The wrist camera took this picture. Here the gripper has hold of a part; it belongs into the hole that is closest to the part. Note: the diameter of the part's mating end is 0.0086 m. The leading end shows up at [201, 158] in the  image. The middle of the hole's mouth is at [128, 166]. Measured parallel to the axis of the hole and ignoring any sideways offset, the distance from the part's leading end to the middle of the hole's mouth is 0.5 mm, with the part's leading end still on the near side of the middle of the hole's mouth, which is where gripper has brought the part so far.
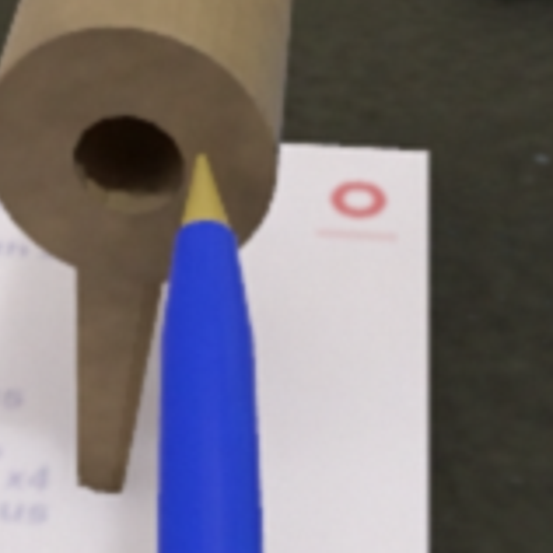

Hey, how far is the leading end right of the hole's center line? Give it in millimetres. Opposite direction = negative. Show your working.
Leading end at [201, 158], hole at [128, 166]
Gap along the axis ≈ 0.5 mm
Pushed straight in, it lands at [202, 155]
Its miss has a component of 70.3 px right
Scale that way ≈ 10.25 px/mm
Offset = 70.3 / 10.25 = 6.9 mm
So: 6.9

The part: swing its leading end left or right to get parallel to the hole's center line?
Right

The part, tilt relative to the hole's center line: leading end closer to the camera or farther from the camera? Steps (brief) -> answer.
Leading end at [201, 158]
30 mm back along its center line: [205, 417]
If it were straight, that would be at [172, 364]
The difference has a component of 52.9 px farther from the camera
At about 8.61 px/mm, that's 52.9 / 8.61 = 6.1 mm
Its back end leans asin(6.1 / 30) = 12° that way, so its leading end points closer to the camera
So: Closer

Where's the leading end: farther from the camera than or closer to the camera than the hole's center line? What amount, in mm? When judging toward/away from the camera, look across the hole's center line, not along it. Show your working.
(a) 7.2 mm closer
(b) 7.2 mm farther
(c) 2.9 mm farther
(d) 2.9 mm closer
Leading end at [201, 158], hole at [128, 166]
Gap along the axis ≈ 0.5 mm
Pushed straight in, it lands at [202, 155]
Its miss has a component of 25.6 px closer to the camera
Scale that way ≈ 8.79 px/mm
Offset = 25.6 / 8.79 = 2.9 mm
So: d

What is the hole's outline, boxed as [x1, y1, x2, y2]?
[73, 115, 184, 213]

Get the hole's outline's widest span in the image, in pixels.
114

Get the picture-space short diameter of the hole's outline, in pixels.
94

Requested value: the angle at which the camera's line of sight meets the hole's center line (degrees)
35

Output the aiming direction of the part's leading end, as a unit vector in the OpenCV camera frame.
[-0.03, -0.90, 0.44]
